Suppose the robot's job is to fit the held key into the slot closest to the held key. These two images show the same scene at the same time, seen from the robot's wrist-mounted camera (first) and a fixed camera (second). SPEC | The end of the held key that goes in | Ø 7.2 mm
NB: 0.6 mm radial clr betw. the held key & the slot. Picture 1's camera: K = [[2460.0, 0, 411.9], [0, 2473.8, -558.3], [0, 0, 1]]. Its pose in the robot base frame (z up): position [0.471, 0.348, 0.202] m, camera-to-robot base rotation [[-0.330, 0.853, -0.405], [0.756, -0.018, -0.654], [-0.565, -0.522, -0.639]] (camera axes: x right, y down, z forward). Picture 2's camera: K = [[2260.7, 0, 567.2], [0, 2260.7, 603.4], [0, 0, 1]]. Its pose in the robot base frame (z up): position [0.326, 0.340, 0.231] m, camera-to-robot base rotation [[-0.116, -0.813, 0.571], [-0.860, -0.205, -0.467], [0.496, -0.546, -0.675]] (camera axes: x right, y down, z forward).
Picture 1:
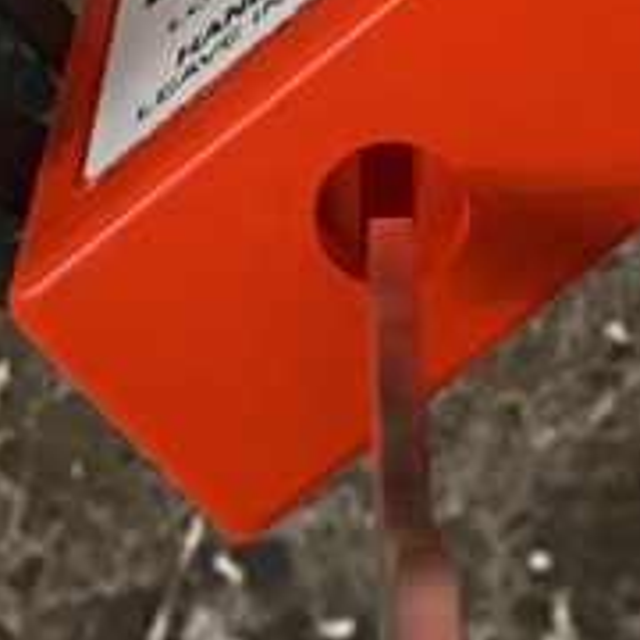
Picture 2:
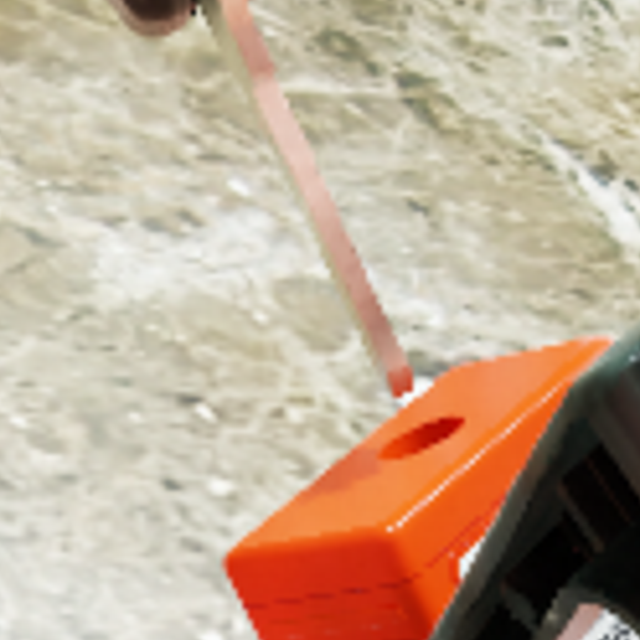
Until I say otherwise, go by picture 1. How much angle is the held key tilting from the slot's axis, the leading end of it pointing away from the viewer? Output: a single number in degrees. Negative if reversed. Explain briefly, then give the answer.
Leading end at [389, 251]
20 mm back along its center line: [402, 502]
If it were straight, that would be at [400, 487]
The difference has a component of 15.3 px away from the viewer
At about 20.89 px/mm, that's 15.3 / 20.89 = 0.7 mm
Its back end leans asin(0.7 / 20) = 2° that way, so its leading end points toward the viewer
Answer: -2
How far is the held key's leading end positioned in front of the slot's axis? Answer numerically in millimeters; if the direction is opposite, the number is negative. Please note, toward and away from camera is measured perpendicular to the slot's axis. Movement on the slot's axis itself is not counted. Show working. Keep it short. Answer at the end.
Picture 1: leading end at [389, 251], slot at [392, 214]
Picture 2: leading end at [403, 393], slot at [421, 438]
Let g be the gap along the axis, d the offset away from picture 1's camera, and s the offset to the right in picture 1
s ≈ -0.2 mm
In picture 1 it looks 1.8 mm out along the axis: 0.47 g + 0.88 d = 1.8
In picture 2 it looks 4.2 mm out along the axis: 0.97 g + 0.25 d - 0.04 s = 4.2
Solving: g = 4.4 mm, d = -0.3 mm
Answer: 0.3
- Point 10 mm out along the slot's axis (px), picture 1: [397, 315]
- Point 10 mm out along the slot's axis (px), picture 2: [374, 336]
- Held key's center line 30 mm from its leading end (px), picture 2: [253, 70]
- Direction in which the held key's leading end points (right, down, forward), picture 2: [0.39, 0.87, 0.31]
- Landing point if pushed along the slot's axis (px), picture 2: [424, 437]
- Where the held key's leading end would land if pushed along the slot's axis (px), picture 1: [387, 209]
